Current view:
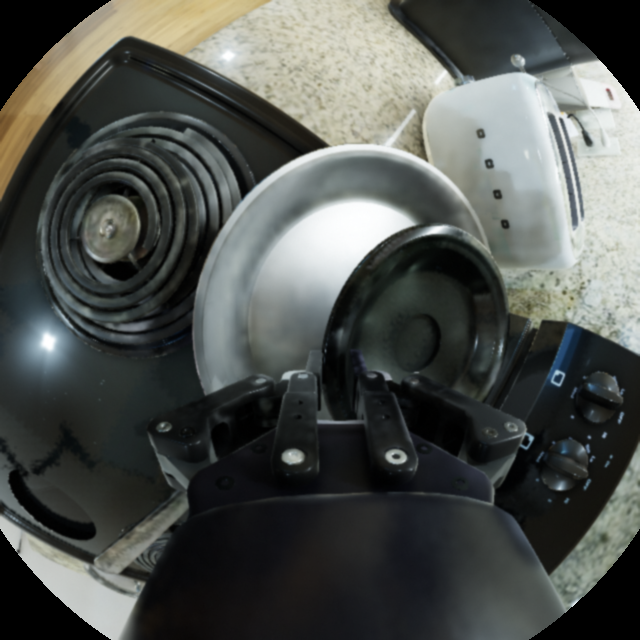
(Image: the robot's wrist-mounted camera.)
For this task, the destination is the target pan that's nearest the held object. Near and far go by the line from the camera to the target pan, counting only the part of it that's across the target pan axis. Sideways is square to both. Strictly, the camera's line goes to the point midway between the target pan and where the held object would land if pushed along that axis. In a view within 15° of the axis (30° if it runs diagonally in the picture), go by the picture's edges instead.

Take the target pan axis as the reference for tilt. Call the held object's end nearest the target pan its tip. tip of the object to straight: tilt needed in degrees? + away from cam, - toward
-6°
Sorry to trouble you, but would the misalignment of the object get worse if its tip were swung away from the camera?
Yes
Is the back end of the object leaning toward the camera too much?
Yes
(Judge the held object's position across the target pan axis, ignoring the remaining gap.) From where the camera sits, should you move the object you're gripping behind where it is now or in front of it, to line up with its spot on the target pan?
In front
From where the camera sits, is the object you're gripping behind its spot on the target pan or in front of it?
Behind
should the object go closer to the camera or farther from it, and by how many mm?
closer to the camera, 15.8 mm
